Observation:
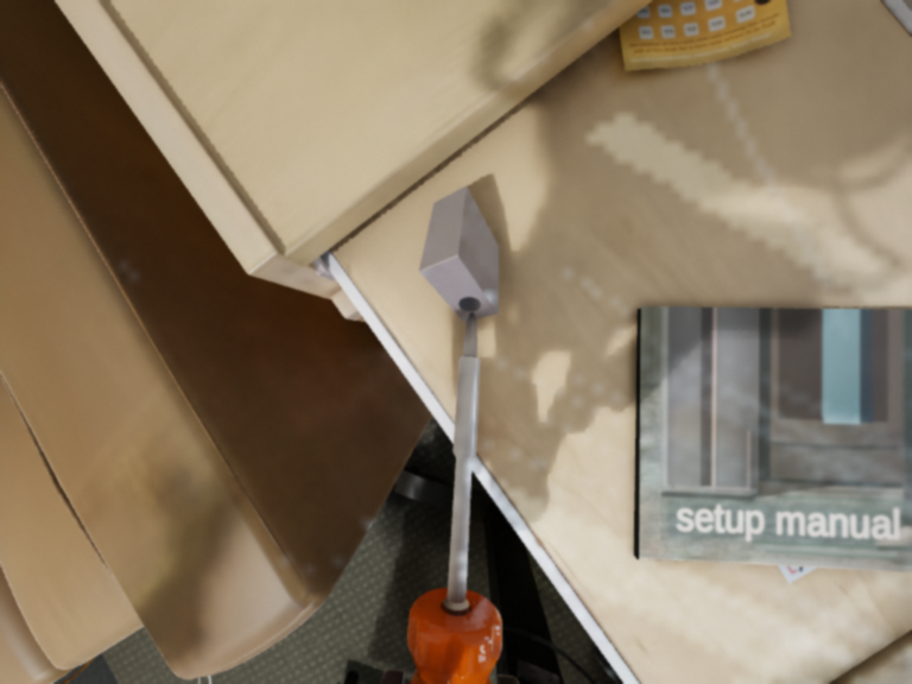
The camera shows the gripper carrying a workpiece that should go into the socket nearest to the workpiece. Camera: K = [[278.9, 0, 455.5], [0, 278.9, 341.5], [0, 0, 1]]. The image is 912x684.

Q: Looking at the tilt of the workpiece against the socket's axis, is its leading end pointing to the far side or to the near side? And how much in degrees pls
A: Near side, 12.2°
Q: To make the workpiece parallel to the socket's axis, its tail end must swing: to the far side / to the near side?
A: Near side
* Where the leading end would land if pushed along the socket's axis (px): (472, 310)
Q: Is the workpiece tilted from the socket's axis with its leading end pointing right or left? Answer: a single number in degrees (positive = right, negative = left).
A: -0.8
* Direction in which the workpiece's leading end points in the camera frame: [0.07, -0.94, 0.34]
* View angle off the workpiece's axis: 63.8°
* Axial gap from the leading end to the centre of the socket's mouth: 1.5 mm
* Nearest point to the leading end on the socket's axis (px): (469, 307)
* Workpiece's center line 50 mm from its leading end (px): (465, 428)
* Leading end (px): (472, 313)
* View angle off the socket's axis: 49.9°
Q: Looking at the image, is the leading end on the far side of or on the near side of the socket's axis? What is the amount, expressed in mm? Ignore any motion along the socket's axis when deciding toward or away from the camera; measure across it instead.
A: Far side, 4.3 mm
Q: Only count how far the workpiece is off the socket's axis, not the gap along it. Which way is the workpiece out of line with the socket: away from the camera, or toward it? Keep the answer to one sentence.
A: It is out of line away from the camera.
